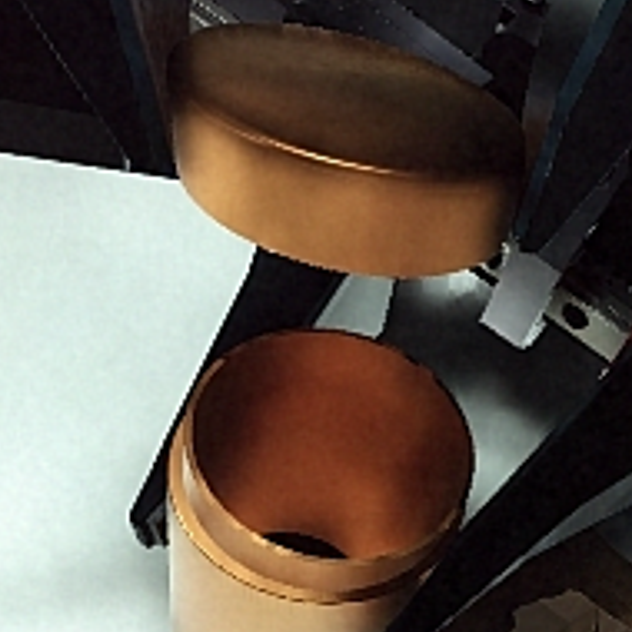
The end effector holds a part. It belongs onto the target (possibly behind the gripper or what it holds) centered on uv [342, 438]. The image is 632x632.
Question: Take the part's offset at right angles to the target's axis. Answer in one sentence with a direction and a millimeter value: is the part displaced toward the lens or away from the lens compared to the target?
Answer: It is displaced 21 mm away from the lens.
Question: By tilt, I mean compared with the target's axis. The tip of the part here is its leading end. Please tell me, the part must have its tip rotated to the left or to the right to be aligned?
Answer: To the left.
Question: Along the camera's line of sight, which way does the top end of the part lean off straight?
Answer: Away from the camera
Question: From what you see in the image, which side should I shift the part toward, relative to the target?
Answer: The right
